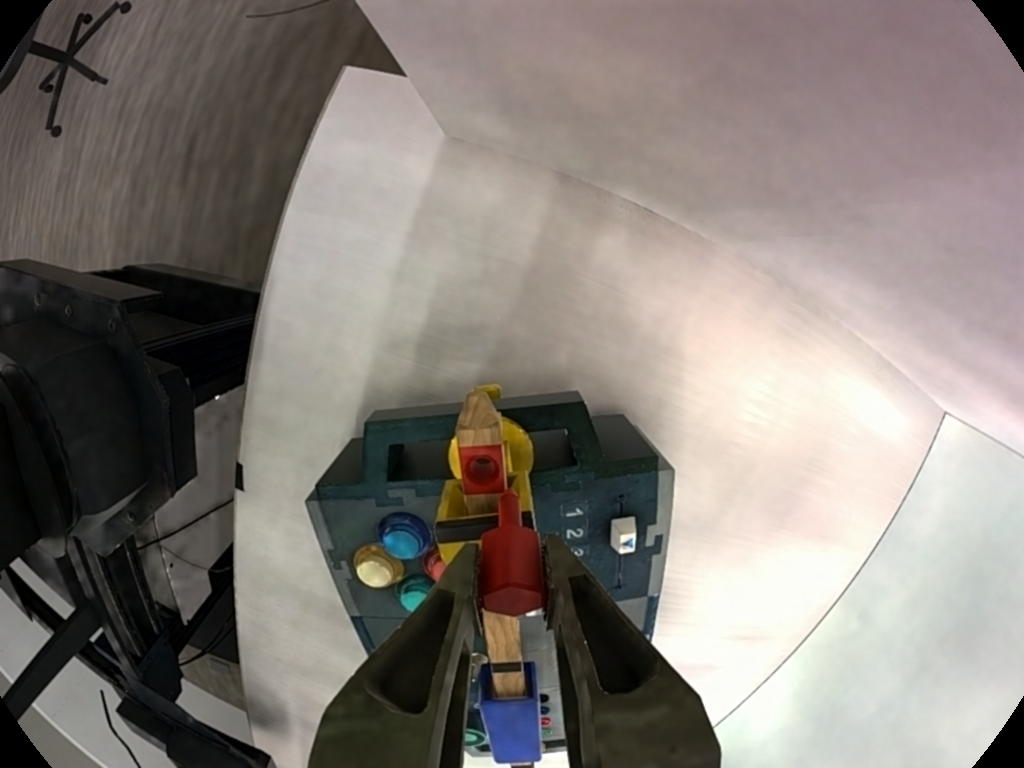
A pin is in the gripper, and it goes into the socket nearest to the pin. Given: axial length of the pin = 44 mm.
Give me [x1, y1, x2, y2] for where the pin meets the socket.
[430, 450, 590, 610]
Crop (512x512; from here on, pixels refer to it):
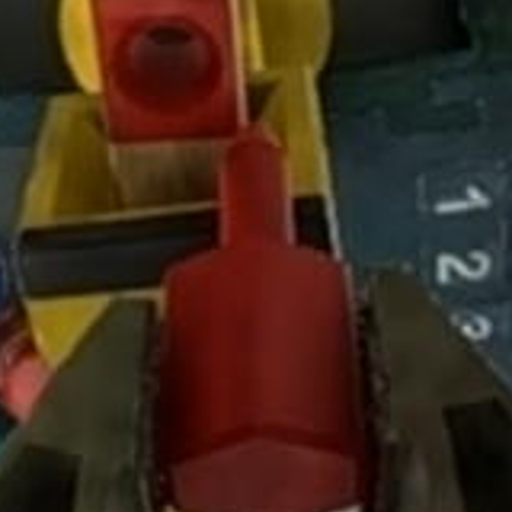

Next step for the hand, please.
Swing the pin's tail end 14.8° toward the viewer, pivoting on its leading end. Shift the pin 9.7 mm to the left and 2.0 mm toward the viewer. Then guide it straight in.

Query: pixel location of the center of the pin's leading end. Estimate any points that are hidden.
(253, 130)

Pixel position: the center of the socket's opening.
(167, 66)

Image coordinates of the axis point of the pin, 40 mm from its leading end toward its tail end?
(263, 450)

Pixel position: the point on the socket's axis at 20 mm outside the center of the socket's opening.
(159, 156)

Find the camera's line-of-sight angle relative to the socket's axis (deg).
27.2°

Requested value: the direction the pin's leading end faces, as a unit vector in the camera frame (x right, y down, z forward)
[-0.03, -0.50, 0.87]

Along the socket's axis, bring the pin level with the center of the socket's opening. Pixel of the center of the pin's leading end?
(252, 84)

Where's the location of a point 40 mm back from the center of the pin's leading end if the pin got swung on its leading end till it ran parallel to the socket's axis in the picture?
(263, 372)
